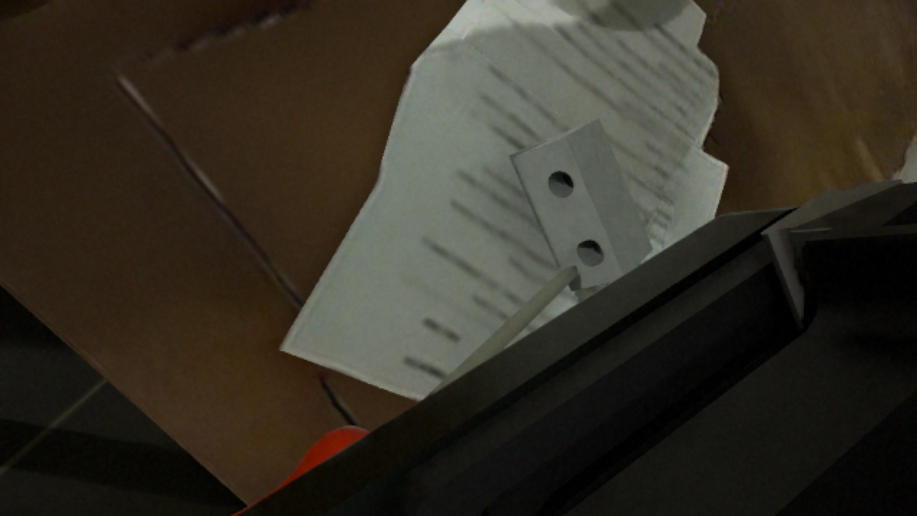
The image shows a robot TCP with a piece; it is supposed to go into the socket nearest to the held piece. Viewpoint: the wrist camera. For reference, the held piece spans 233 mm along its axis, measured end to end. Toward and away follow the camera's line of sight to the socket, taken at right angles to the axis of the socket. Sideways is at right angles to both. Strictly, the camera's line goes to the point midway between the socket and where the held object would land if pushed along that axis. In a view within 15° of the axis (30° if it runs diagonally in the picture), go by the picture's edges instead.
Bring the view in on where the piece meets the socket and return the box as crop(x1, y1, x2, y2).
crop(510, 170, 660, 320)
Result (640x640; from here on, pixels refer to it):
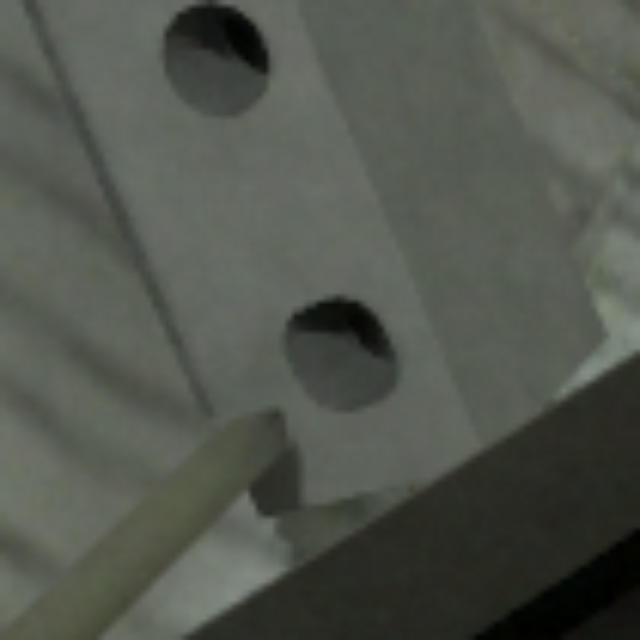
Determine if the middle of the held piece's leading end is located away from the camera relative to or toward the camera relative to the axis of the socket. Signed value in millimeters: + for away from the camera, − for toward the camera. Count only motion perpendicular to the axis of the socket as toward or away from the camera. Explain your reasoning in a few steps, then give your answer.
Leading end at (279, 413), socket at (340, 355)
Gap along the axis ≈ 7.2 mm
Pushed straight in, it lands at (312, 383)
Its miss has a component of 39.5 px away from the camera
Scale that way ≈ 9.13 px/mm
Offset = 39.5 / 9.13 = 4.3 mm
Answer: 4.3
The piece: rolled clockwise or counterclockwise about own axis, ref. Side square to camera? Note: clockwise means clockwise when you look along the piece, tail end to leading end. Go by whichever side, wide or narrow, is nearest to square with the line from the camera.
clockwise
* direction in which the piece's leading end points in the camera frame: [0.54, -0.38, 0.75]
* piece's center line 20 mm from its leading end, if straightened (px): (179, 504)
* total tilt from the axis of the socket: 2°
